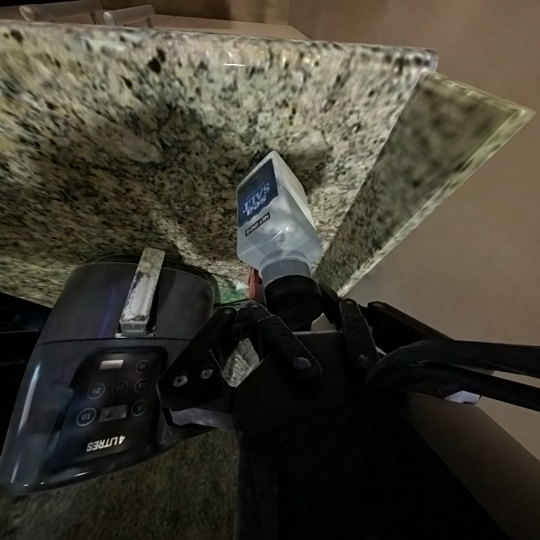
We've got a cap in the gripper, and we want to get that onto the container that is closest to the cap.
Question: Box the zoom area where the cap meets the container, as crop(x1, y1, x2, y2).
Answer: crop(230, 230, 350, 350)
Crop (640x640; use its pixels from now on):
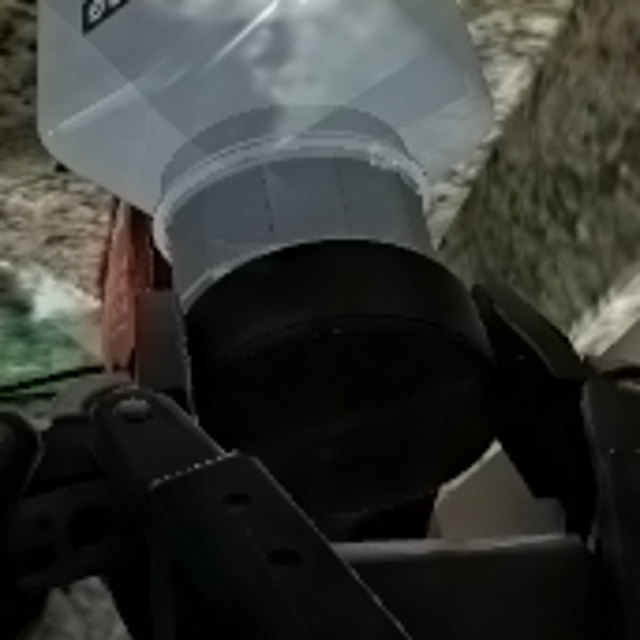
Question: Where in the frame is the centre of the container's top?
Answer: [306, 302]
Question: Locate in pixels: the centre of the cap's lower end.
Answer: [325, 345]
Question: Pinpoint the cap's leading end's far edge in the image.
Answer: [340, 429]
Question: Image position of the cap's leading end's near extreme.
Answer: [307, 239]
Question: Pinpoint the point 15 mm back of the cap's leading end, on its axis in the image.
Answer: [339, 415]
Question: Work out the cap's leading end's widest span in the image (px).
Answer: 305 px
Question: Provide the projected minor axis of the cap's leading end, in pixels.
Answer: 191 px
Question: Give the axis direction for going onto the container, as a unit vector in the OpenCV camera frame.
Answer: [-0.10, -0.85, 0.52]
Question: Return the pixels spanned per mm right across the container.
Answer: 5.4
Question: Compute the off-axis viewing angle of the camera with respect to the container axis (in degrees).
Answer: 65 degrees
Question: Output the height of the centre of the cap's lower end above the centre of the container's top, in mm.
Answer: 9.0 mm
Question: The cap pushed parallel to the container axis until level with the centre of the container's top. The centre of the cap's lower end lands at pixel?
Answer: [317, 300]
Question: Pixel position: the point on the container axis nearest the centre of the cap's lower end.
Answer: [314, 347]
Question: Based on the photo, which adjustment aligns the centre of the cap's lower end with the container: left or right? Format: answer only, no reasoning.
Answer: left
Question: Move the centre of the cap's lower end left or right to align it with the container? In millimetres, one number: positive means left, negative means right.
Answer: 2.1
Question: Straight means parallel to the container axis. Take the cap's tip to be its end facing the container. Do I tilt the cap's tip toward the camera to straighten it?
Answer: Yes.
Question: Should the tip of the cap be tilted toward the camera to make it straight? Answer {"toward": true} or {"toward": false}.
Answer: {"toward": true}
